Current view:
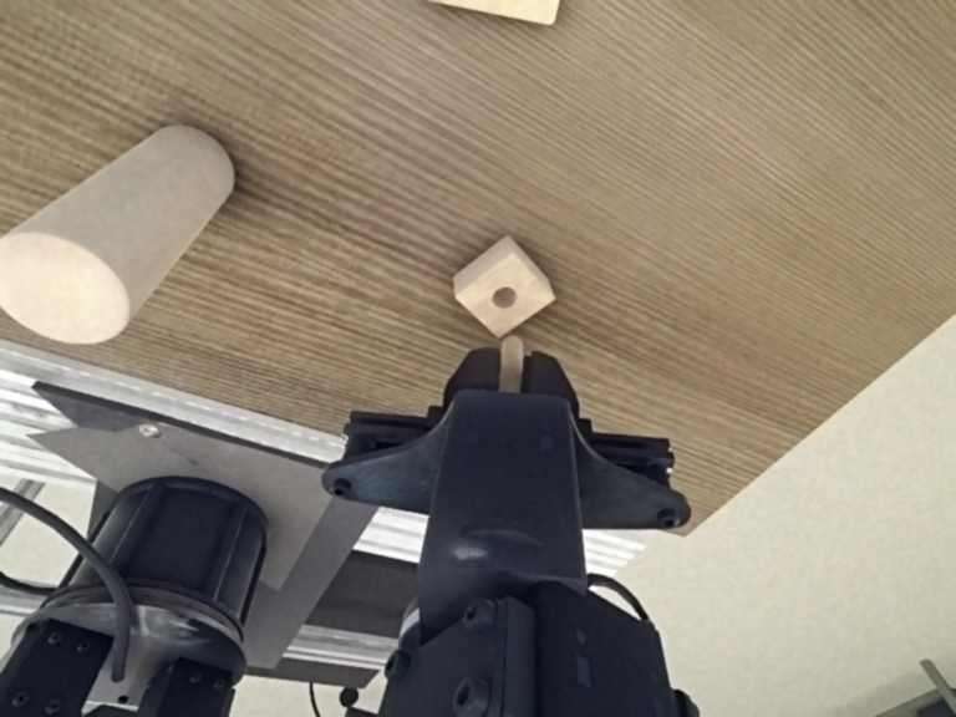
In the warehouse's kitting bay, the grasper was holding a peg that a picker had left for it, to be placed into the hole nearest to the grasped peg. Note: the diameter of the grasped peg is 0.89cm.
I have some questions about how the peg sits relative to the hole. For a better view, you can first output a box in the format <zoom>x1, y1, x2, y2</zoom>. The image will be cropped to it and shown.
<zoom>420, 240, 580, 400</zoom>
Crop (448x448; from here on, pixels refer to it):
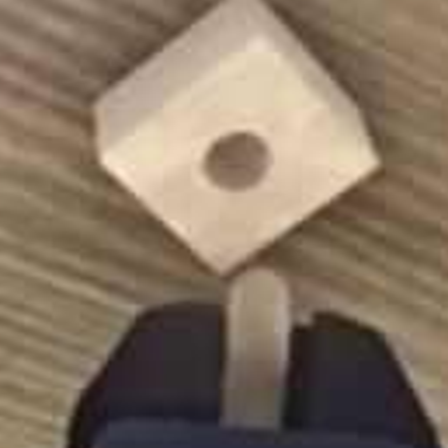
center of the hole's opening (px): (238, 163)
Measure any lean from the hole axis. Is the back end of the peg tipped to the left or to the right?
left
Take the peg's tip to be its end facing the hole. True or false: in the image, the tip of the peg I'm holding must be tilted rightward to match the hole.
False
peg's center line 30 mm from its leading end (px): (252, 405)
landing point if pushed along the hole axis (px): (255, 276)
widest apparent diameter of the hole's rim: 67 px
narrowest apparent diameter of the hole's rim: 57 px
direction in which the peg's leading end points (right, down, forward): [0.09, -0.52, 0.85]
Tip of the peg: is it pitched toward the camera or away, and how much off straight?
Away, 8°
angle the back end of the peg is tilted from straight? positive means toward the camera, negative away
+8°
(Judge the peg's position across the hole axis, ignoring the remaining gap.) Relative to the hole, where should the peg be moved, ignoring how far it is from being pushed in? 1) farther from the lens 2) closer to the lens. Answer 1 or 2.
2
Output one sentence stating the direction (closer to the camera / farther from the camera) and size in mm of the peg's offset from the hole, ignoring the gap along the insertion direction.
The peg is 20.5 mm farther from the camera.
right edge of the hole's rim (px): (270, 155)
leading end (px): (259, 293)
